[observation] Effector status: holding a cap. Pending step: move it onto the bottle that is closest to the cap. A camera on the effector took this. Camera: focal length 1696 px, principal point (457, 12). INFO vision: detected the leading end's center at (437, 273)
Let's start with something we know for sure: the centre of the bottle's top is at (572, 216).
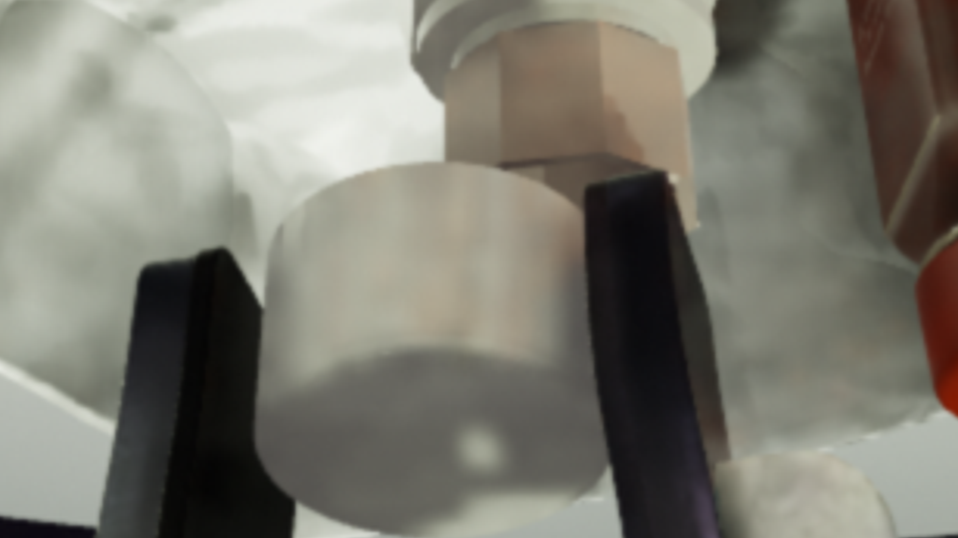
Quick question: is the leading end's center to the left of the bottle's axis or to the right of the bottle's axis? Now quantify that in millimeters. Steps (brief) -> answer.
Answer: Leading end at (437, 273), bottle at (572, 216)
Gap along the axis ≈ 9.4 mm
Pushed straight on, it lands at (437, 180)
Its miss has a component of 134.5 px left
Scale that way ≈ 10.68 px/mm
Offset = 134.5 / 10.68 = 12.6 mm
So: 12.6 mm left

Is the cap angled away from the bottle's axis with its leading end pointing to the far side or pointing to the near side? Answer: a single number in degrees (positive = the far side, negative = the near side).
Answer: 12

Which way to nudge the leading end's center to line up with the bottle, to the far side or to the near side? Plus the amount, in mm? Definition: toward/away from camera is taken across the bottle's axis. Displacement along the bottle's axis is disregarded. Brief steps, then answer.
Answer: Leading end at (437, 273), bottle at (572, 216)
Gap along the axis ≈ 9.4 mm
Pushed straight on, it lands at (437, 180)
Its miss has a component of 39.3 px to the near side
Scale that way ≈ 4.94 px/mm
Offset = 39.3 / 4.94 = 8.0 mm
So: 8.0 mm to the far side

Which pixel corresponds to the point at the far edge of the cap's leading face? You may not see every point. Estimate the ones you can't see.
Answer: (444, 370)

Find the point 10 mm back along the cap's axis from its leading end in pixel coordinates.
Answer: (436, 368)

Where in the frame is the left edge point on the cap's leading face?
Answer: (267, 277)

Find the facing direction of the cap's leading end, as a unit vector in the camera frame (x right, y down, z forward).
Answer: [0.00, -0.69, 0.72]

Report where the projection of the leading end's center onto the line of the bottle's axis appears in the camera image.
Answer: (576, 307)
